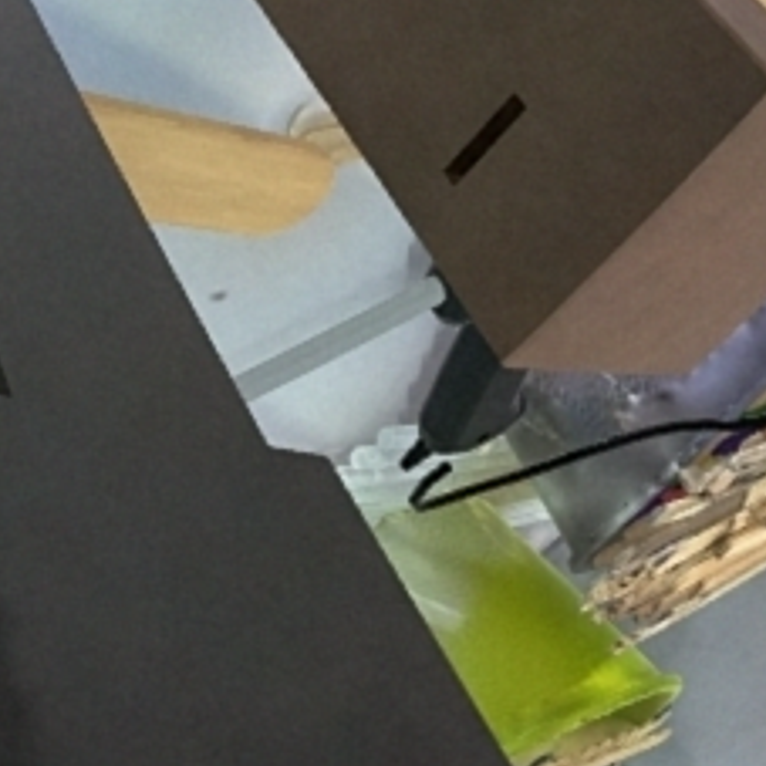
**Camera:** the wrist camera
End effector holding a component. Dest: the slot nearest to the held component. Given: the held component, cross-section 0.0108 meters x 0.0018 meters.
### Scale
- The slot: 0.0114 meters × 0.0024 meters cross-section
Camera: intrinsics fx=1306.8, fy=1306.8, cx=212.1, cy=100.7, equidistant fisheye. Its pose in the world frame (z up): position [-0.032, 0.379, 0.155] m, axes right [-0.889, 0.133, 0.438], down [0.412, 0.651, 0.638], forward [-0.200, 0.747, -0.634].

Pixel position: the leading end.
x=319, y=196
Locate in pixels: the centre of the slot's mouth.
x=484, y=140
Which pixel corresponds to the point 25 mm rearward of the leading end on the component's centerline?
x=123, y=162
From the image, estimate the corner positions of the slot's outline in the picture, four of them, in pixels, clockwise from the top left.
x=514, y=91, x=527, y=107, x=454, y=187, x=442, y=171
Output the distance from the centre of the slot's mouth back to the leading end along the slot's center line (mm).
15.8 mm
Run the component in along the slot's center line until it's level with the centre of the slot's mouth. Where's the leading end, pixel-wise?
x=417, y=217
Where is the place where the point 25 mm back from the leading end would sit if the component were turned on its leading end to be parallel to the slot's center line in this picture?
x=119, y=153
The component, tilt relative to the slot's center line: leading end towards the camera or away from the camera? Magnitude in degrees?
Away, 2 deg
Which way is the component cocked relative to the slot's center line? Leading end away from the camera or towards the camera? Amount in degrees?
Away, 2 deg
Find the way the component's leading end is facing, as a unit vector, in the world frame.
[-0.69, 0.72, -0.04]
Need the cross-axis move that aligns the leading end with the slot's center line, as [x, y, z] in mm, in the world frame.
[-8.0, -7.6, 0.2]
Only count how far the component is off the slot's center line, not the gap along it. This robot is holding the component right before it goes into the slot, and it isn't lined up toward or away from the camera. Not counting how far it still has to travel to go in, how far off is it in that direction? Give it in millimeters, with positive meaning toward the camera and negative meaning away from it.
-5.9 mm
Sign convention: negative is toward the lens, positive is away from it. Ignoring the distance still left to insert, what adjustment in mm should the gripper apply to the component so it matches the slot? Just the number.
-5.9
